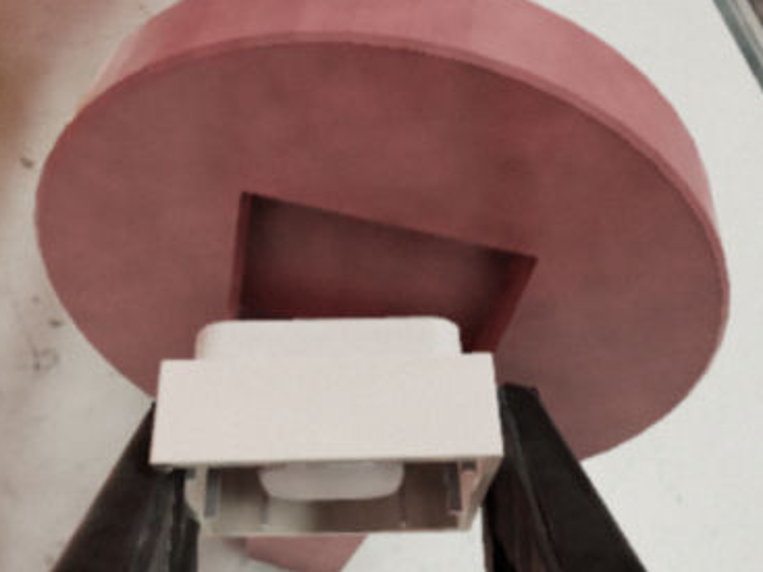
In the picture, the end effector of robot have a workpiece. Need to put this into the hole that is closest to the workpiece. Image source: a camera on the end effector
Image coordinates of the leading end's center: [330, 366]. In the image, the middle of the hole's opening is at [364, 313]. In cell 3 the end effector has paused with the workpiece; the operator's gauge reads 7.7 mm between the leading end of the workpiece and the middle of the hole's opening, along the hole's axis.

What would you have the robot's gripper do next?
Tilt the workpiece's tail end 11.0° left and 11.8° toward the camera, pivoting on its leading end. Roll it 8.6° clockwise, as seen from its tail end. Move the workpiece 2.7 mm right. Then slide it straight in.
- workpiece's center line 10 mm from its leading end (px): [331, 459]
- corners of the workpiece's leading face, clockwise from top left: [192, 320], [461, 314], [442, 403], [225, 408]
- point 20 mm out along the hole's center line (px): [336, 474]
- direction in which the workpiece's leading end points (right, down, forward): [-0.02, -0.79, 0.61]
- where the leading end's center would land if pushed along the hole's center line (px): [341, 310]
